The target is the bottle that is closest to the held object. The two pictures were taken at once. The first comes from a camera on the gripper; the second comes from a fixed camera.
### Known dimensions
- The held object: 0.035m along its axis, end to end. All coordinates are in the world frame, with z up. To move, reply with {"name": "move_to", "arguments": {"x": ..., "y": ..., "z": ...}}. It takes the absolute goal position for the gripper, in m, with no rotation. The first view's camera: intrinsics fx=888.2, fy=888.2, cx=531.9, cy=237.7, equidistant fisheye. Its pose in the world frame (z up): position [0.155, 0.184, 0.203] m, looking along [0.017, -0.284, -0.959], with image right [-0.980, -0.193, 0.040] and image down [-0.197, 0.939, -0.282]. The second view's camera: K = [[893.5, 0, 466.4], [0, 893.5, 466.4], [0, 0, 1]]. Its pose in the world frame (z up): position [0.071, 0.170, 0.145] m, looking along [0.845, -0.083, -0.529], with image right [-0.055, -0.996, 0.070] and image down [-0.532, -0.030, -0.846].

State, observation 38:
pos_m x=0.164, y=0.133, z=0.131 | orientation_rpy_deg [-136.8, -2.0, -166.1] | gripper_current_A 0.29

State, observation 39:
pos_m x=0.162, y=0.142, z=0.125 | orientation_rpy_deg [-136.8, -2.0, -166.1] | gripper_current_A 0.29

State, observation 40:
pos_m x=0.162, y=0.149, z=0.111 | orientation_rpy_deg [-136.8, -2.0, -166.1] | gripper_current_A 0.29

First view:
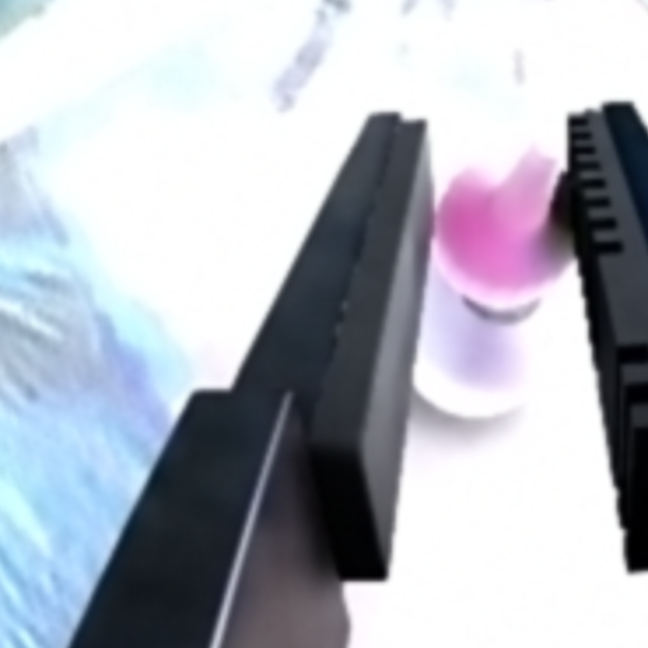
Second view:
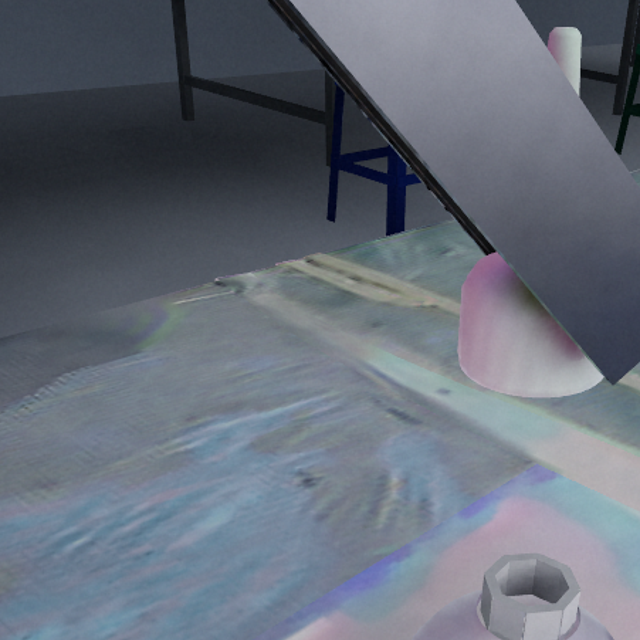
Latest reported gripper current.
0.29 A

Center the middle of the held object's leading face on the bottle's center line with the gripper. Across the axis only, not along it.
{"name": "move_to", "arguments": {"x": 0.162, "y": 0.146, "z": 0.111}}

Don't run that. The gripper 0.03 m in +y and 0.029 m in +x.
{"name": "move_to", "arguments": {"x": 0.191, "y": 0.179, "z": 0.111}}
